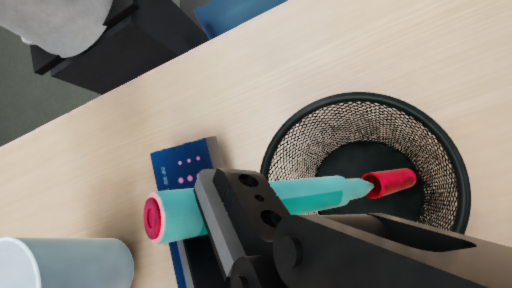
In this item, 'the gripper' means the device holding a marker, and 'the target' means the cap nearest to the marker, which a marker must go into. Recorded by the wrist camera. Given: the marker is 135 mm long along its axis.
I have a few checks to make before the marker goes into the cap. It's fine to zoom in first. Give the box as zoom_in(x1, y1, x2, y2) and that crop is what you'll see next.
zoom_in(320, 140, 420, 240)
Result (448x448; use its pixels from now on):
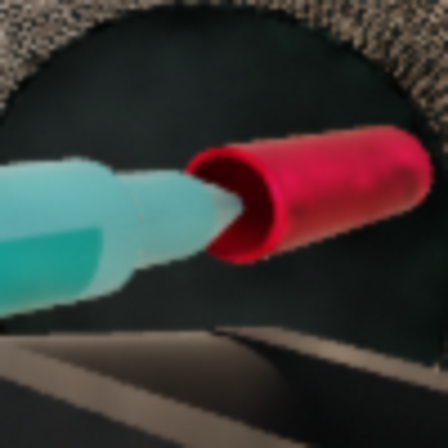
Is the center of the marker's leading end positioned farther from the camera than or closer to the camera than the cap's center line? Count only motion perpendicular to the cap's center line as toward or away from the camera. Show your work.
Leading end at (232, 205), cap at (228, 205)
Gap along the axis ≈ 6.0 mm
Pushed straight in, it lands at (258, 199)
Its miss has a component of 30.6 px closer to the camera
Scale that way ≈ 6.26 px/mm
Offset = 30.6 / 6.26 = 4.9 mm
Final answer: closer
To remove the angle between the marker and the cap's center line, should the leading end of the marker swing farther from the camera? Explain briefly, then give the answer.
If it were straight, the marker would be seen about 35° from end-on
It's seen about 28° from end-on
Its rear end leans 35 - 28 = 7° closer to the camera, so its leading end points farther from the camera
Final answer: no
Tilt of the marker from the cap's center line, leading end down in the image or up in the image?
down
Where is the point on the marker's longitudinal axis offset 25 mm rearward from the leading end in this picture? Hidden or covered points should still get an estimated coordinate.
(131, 220)
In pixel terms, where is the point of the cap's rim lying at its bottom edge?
(243, 254)
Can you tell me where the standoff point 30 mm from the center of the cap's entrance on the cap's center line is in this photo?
(89, 236)
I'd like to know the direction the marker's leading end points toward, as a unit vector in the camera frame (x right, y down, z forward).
[0.76, 0.02, 0.65]
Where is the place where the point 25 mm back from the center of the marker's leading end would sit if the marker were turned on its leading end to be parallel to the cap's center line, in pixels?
(114, 232)
